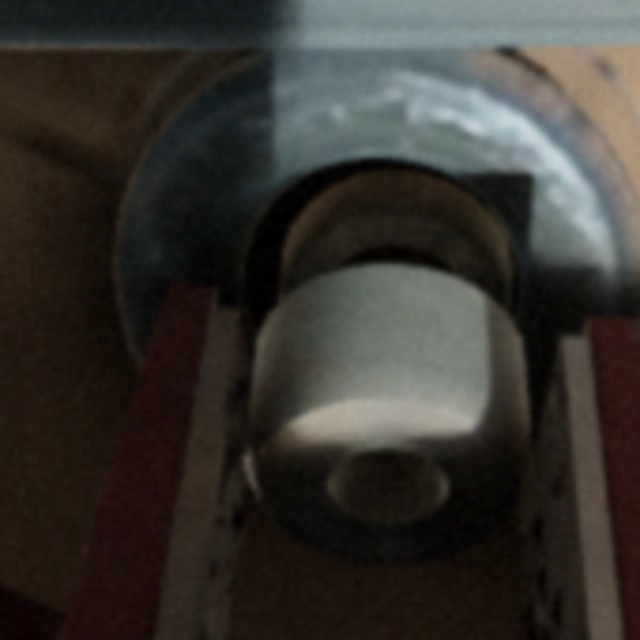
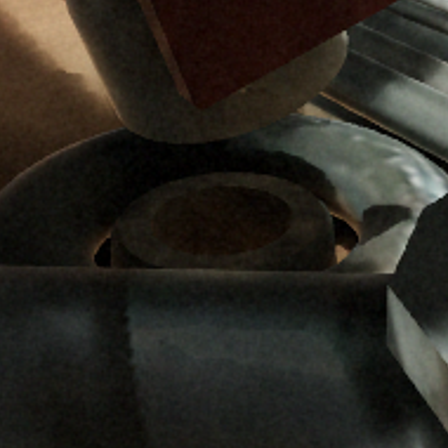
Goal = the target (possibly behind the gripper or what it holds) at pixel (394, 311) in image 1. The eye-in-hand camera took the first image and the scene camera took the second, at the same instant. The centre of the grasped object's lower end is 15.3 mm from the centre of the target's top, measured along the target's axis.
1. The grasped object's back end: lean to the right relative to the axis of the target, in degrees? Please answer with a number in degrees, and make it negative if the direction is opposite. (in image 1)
1.0

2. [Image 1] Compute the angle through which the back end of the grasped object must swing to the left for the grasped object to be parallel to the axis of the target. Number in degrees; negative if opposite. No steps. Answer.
1.0

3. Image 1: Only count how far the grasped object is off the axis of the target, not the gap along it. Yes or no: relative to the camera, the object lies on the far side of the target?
No

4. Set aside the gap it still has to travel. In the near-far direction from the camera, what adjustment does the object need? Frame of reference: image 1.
Move it farther from the camera.

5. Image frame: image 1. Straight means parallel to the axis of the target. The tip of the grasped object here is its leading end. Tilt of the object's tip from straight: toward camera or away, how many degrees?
Toward, 16.7°
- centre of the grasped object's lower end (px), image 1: [390, 364]
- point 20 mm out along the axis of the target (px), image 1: [390, 414]
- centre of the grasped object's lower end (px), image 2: [231, 69]
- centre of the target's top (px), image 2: [222, 218]
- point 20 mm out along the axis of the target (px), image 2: [205, 26]
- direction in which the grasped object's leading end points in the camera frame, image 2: [0.20, 0.72, 0.67]
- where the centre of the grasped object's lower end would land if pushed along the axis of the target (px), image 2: [242, 211]
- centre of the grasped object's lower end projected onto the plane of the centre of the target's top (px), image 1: [393, 289]
